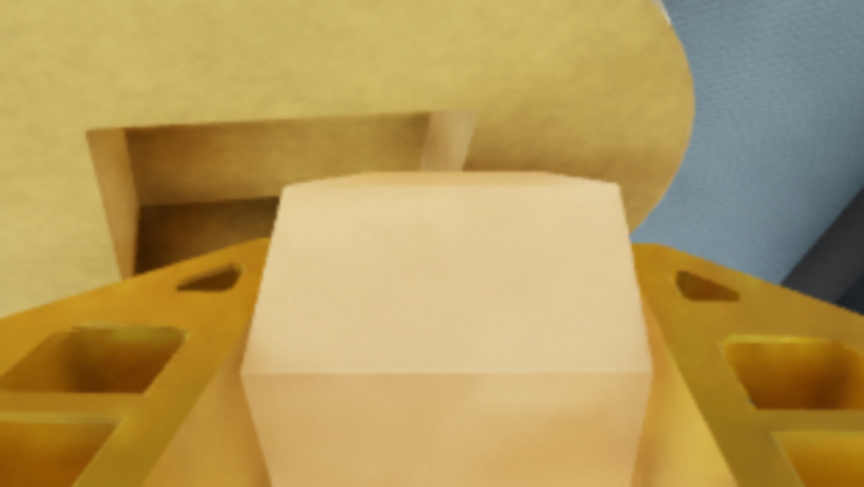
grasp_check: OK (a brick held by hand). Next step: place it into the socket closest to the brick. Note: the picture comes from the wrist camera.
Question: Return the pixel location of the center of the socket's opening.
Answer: (289, 219)

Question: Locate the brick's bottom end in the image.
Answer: (455, 250)

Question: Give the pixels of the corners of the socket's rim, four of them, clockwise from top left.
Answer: (84, 129), (479, 108), (431, 281), (129, 312)

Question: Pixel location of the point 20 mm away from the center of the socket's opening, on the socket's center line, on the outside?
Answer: (298, 405)

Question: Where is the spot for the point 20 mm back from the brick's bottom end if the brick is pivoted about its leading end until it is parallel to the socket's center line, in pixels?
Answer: (491, 441)

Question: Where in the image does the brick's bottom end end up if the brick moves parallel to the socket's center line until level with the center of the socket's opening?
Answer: (446, 204)

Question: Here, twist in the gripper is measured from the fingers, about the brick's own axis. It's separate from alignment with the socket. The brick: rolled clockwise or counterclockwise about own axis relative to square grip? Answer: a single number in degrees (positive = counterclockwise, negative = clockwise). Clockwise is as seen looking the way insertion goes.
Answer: 0

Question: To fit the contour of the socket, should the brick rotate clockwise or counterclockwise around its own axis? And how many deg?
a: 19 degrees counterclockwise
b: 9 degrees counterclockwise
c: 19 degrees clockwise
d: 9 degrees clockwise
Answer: d

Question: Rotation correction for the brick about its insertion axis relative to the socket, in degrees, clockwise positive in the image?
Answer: +9

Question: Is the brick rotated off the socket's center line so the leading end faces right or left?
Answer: Right

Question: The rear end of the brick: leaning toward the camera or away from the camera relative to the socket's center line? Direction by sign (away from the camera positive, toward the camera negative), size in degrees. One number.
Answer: -11

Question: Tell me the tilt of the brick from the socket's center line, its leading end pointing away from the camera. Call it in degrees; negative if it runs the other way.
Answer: 11

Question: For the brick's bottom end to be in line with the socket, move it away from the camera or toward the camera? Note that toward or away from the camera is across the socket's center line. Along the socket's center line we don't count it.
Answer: Toward

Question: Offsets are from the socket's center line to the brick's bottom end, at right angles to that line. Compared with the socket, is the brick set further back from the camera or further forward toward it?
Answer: Further back

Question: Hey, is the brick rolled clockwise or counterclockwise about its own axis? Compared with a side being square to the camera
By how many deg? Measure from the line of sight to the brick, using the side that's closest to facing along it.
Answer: Counterclockwise, 2 degrees

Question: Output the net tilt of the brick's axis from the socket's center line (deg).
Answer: 15 degrees
